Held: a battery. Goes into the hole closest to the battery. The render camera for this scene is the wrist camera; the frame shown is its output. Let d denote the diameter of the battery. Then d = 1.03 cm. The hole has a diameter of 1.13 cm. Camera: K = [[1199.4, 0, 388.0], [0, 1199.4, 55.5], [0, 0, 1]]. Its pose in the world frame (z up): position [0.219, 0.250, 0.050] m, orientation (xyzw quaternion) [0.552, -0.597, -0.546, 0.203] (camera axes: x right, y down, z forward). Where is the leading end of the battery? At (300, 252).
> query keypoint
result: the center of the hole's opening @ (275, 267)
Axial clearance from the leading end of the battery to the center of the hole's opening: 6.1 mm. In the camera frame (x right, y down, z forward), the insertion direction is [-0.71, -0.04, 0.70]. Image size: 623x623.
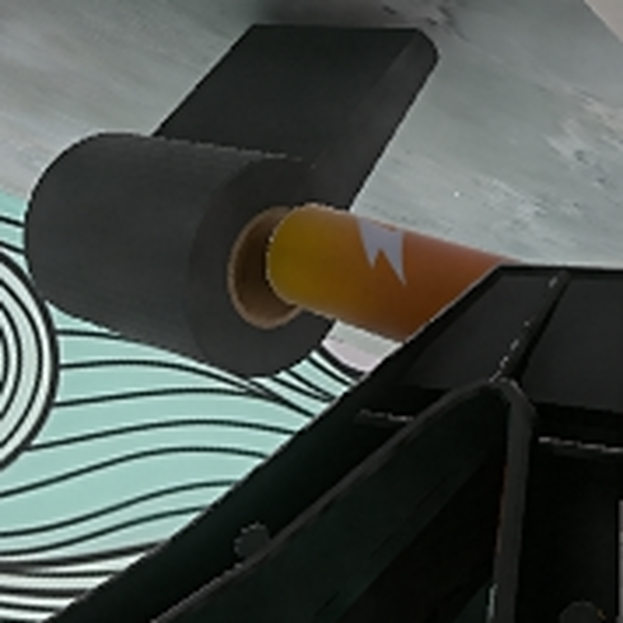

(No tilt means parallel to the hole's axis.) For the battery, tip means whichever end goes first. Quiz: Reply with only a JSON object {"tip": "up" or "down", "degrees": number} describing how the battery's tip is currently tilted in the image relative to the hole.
{"tip": "up", "degrees": 3}

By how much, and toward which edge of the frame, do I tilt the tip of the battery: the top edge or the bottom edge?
3° toward the bottom edge

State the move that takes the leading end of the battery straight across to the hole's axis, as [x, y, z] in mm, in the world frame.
[-2.8, -1.1, 1.5]

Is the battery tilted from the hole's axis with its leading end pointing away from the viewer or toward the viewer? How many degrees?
Toward, 2 deg

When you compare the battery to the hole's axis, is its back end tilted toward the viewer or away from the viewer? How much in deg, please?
Away, 2 deg

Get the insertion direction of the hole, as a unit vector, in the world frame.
[-0.36, 0.93, 0.00]

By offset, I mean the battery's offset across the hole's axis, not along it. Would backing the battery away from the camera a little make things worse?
No

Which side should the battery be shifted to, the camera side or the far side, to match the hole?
The far side, 3 mm.

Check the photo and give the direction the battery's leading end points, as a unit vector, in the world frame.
[-0.32, 0.95, -0.05]

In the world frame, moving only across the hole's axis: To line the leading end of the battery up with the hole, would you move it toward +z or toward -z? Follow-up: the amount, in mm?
+z, 1 mm

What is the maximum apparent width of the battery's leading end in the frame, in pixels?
103 px

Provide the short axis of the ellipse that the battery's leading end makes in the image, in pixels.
72 px

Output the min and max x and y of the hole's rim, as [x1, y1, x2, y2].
[233, 214, 315, 320]

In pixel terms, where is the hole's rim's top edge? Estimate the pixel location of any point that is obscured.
(288, 215)

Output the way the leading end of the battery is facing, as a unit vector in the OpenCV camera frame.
[-0.72, -0.10, 0.69]

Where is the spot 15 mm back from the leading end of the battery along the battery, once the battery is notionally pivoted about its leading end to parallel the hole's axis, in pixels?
(407, 277)

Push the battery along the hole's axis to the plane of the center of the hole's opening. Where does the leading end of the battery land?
(262, 243)

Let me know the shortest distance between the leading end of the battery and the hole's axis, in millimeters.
3 mm
